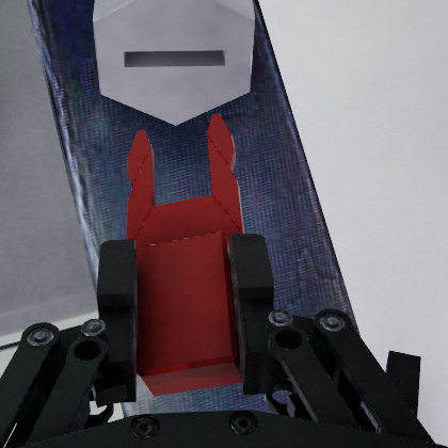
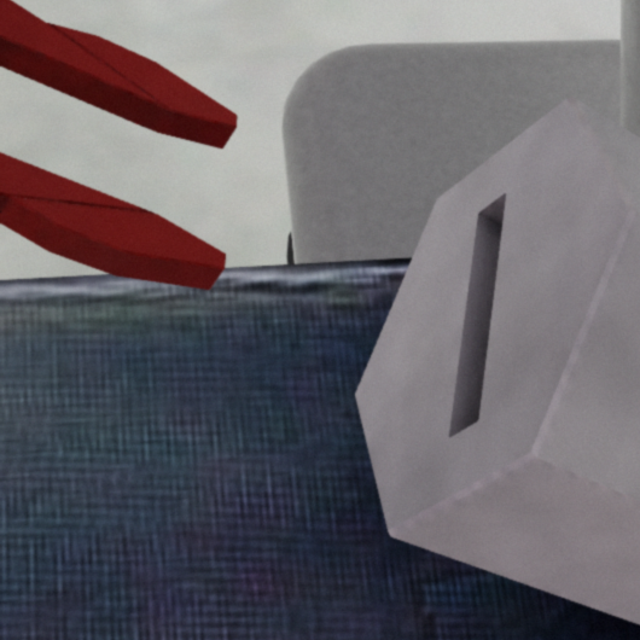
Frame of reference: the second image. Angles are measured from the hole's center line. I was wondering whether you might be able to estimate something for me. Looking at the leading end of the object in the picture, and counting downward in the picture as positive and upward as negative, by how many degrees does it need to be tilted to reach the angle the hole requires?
+3°
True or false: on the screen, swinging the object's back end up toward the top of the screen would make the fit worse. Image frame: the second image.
False
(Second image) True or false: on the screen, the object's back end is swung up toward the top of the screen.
False
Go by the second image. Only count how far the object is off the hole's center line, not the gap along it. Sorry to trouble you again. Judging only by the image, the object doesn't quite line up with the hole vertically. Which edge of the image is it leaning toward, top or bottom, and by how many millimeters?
Bottom, 1 mm
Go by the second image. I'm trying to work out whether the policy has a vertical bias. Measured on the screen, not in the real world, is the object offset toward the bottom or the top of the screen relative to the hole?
Bottom
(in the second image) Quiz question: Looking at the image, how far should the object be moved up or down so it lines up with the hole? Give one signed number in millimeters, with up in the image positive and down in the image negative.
+1 mm
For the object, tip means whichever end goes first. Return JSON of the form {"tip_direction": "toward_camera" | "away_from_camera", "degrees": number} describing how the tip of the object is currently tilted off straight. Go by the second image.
{"tip_direction": "toward_camera", "degrees": 2}
